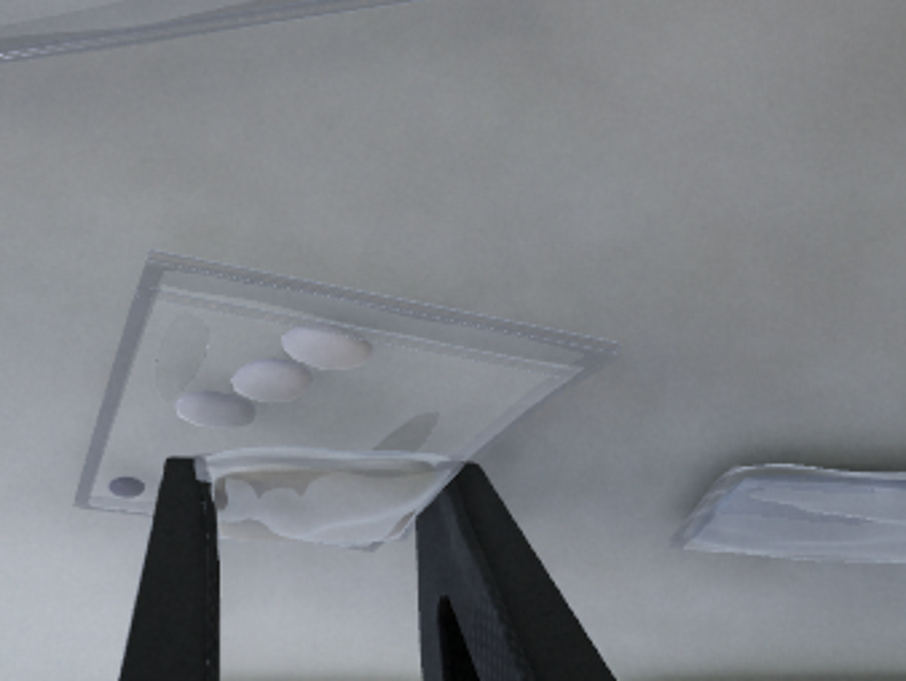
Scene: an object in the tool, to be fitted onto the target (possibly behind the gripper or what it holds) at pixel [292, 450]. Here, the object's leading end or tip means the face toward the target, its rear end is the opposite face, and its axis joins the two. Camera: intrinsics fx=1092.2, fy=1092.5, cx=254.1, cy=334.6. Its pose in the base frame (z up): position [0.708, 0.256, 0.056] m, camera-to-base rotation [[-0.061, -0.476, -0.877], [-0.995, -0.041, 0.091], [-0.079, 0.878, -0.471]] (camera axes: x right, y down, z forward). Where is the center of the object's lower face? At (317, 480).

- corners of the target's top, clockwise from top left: (144, 265), (625, 357), (378, 557), (73, 512)
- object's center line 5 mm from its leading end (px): (318, 520)
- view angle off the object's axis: 77 deg
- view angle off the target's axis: 68 deg
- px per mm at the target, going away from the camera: 3.1
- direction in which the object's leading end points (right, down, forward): [0.00, -0.93, 0.36]
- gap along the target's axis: 3.8 mm
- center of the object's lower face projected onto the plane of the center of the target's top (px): (318, 451)
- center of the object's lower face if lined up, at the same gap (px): (290, 479)
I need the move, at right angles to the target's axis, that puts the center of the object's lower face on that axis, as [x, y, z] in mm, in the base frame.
[-0.2, 3.2, 0.0]
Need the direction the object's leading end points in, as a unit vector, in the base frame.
[0.13, 0.07, -0.99]
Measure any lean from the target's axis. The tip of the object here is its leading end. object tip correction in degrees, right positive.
4
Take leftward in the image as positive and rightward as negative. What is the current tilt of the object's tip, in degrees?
4°
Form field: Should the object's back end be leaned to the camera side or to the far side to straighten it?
The back end should be leaned 7° to the camera side.
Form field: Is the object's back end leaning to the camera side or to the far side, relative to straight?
The back end leans 7° to the far side.
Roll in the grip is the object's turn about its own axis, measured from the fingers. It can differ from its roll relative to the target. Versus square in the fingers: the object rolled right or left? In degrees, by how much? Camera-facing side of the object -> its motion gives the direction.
5 deg left
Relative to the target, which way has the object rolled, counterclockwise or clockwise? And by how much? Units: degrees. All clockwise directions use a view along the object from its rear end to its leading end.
12 deg counterclockwise
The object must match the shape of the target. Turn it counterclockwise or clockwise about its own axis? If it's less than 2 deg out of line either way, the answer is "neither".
clockwise
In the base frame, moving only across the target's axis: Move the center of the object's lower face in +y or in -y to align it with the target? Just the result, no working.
+y
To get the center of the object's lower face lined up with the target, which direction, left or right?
left
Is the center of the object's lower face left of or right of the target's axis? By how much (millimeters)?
3.2 mm right
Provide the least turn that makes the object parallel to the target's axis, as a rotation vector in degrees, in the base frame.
[-4, 7, 0]
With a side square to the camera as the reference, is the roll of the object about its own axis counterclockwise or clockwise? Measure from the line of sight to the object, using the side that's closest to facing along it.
clockwise
